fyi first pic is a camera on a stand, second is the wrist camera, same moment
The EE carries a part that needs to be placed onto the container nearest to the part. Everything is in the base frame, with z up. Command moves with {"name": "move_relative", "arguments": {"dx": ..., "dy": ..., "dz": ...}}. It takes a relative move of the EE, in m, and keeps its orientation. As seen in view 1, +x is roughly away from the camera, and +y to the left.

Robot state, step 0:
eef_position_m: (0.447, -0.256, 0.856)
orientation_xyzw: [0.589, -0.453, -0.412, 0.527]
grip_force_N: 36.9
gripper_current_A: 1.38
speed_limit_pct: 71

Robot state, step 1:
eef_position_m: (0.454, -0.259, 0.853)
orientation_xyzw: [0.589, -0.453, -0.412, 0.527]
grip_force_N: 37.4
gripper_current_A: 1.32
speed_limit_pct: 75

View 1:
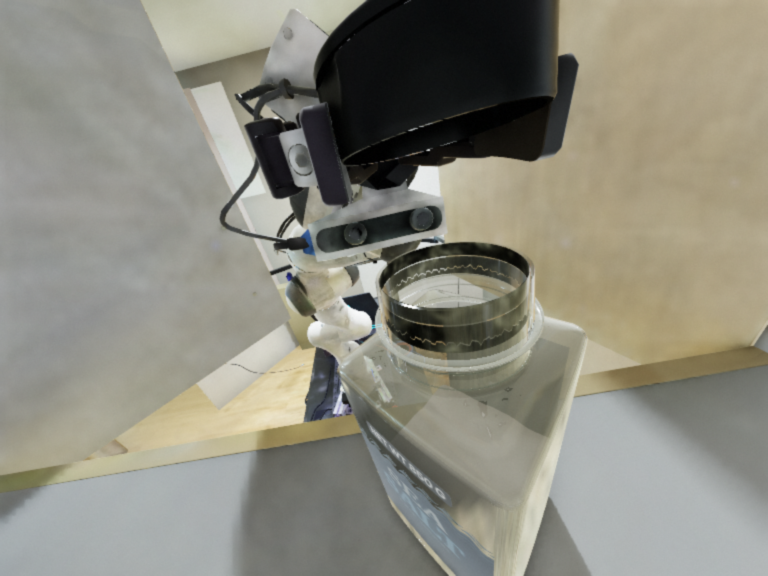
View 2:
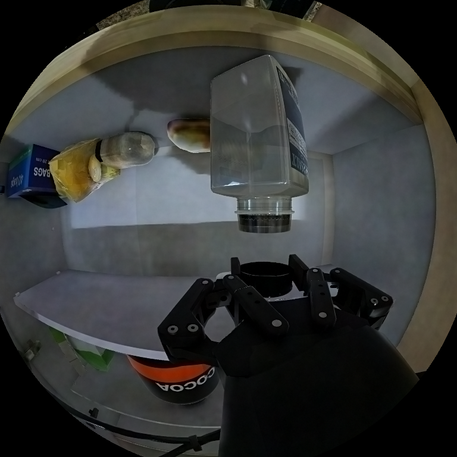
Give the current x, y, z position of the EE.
(0.454, -0.259, 0.853)

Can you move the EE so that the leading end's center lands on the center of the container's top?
{"name": "move_relative", "arguments": {"dx": -0.005, "dy": 0.000, "dz": -0.037}}

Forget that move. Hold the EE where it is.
{"name": "move_relative", "arguments": {"dx": 0.000, "dy": 0.000, "dz": 0.000}}
